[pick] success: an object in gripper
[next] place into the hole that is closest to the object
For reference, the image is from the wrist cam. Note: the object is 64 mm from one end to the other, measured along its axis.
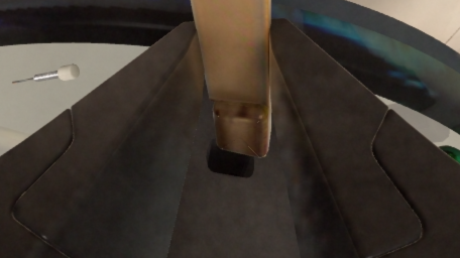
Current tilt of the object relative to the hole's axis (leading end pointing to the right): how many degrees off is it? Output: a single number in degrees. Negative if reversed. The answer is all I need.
13
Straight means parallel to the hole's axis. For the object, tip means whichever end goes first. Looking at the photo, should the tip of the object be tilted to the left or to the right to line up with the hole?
To the left.
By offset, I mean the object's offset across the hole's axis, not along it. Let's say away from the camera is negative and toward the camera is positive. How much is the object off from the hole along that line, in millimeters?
+9.8 mm
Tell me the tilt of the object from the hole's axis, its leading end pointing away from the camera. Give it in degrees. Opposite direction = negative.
-1
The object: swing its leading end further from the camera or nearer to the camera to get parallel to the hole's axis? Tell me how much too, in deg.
Further, 1°
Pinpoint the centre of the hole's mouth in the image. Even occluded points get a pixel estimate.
[230, 156]
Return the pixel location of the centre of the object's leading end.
[244, 140]
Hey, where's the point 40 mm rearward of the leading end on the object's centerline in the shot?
[235, 32]
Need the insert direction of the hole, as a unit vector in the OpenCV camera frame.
[-0.09, 0.71, 0.70]
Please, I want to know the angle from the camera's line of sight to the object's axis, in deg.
34°
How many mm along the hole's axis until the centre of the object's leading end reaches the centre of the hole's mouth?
30.7 mm
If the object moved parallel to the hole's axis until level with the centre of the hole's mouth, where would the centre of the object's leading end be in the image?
[230, 183]
